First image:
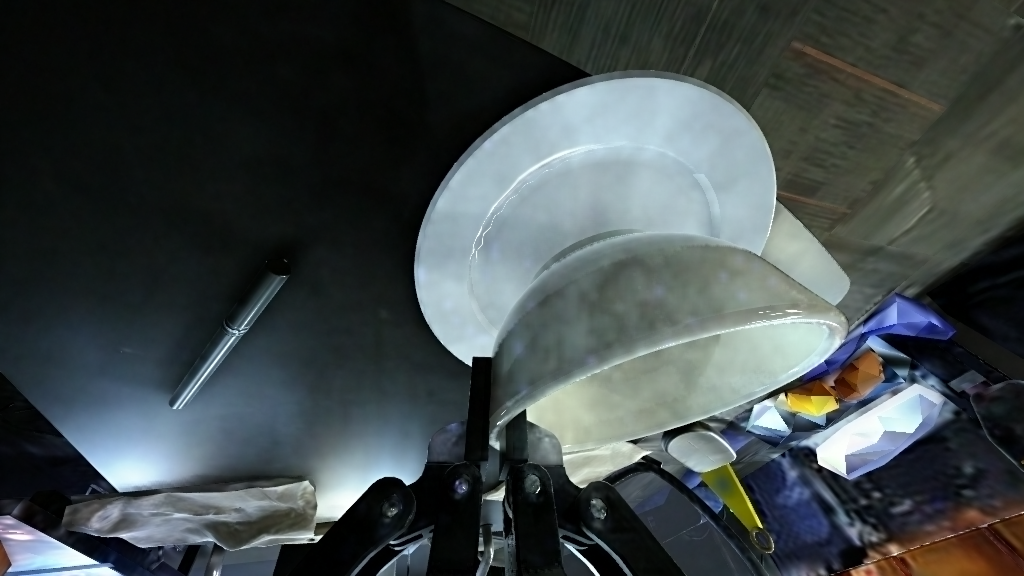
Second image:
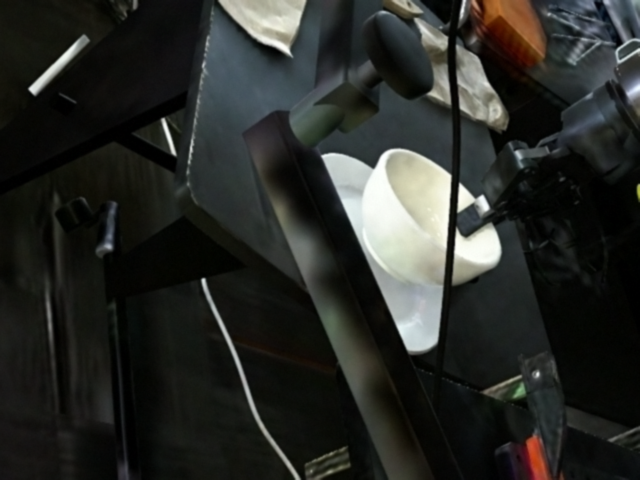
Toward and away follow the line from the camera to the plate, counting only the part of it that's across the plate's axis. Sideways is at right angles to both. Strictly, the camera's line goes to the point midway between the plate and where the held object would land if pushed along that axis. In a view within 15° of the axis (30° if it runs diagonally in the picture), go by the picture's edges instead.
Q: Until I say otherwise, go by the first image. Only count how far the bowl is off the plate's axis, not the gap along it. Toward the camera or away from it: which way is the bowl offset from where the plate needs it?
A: Toward

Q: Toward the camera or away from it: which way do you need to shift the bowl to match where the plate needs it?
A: Away

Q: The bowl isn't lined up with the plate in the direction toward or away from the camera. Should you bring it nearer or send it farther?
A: Farther

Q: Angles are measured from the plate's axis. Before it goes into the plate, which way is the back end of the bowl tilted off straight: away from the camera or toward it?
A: The back end is tilted 13.2° away from the camera.

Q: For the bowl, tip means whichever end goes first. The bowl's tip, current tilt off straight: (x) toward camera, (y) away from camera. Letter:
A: x

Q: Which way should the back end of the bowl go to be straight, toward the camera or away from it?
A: Toward the camera, by 13.2°.
